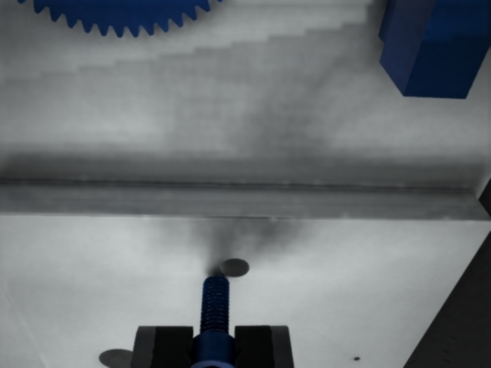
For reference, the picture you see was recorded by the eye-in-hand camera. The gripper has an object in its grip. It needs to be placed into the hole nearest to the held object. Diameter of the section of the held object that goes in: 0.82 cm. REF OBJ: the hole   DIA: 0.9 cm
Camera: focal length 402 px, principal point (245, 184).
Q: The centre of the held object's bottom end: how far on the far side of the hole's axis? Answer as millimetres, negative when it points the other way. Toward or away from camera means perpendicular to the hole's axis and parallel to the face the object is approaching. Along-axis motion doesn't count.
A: 4
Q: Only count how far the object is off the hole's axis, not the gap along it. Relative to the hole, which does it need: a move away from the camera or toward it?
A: toward
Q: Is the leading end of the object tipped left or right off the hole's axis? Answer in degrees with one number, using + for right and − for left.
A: 0
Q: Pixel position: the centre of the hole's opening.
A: (235, 268)
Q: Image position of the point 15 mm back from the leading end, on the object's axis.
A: (214, 325)
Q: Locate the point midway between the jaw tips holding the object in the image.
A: (213, 332)
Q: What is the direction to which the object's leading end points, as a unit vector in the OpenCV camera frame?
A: [-0.02, -0.63, 0.77]
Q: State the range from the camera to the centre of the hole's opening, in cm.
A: 12.9 cm
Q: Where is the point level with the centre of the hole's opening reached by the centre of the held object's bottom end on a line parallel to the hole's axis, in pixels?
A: (216, 276)
